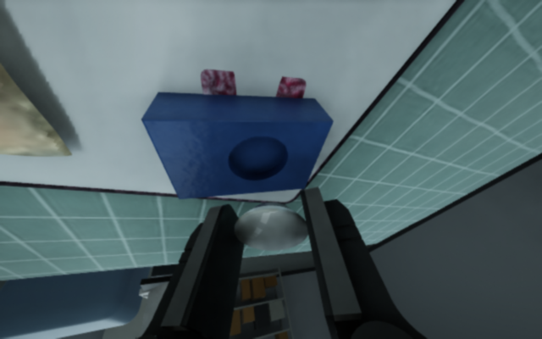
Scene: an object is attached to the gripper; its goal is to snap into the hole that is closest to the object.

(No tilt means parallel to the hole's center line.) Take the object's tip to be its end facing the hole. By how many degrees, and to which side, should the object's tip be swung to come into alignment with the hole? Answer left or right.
11 degrees, left
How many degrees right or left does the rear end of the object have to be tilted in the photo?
11° right.
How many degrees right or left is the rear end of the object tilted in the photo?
11° left.
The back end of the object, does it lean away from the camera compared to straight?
No
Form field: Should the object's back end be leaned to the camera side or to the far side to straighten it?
The back end should be leaned 9° to the far side.
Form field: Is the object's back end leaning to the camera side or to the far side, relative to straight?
The back end leans 9° to the camera side.
